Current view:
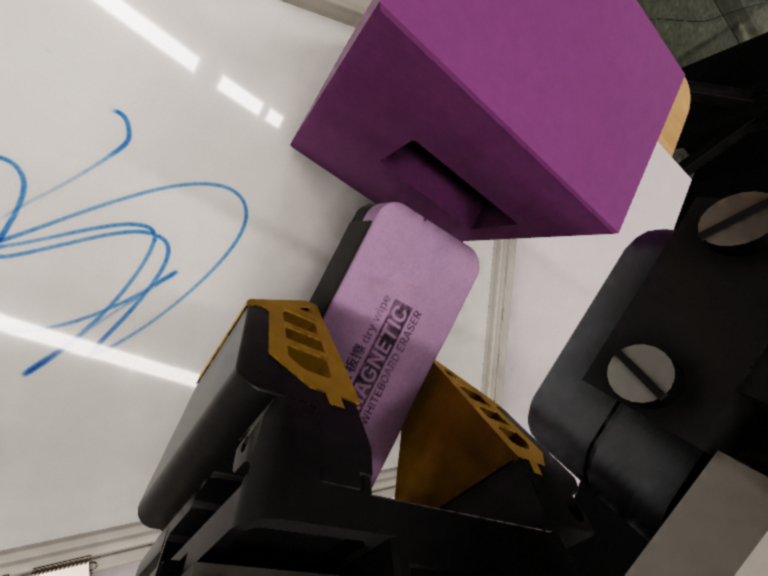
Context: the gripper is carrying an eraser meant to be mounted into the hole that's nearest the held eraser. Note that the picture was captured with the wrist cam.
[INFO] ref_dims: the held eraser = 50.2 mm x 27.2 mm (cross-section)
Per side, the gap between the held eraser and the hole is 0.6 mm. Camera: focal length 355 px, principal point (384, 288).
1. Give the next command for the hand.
Tilt the eraser's tail end 5 degrees towards the camera, pivoting on its leading end. Shift the eraser 2 mm right and 10 mm towards the camera. Then push it straight in.
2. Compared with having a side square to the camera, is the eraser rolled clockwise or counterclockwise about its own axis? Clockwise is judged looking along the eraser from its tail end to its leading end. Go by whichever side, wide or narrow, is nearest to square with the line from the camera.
clockwise
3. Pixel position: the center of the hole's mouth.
(447, 192)
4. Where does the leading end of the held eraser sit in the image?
(424, 224)
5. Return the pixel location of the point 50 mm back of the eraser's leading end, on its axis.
(368, 336)
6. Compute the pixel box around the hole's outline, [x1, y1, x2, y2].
[378, 139, 519, 229]
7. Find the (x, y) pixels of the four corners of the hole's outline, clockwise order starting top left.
(378, 160), (413, 139), (519, 224), (470, 229)
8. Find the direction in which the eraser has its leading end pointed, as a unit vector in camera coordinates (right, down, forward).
[0.45, -0.89, 0.03]
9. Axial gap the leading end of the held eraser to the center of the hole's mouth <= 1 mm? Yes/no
no
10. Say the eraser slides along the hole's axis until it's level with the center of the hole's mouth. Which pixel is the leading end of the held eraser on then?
(437, 199)
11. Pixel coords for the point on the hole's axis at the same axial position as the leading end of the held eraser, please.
(433, 219)
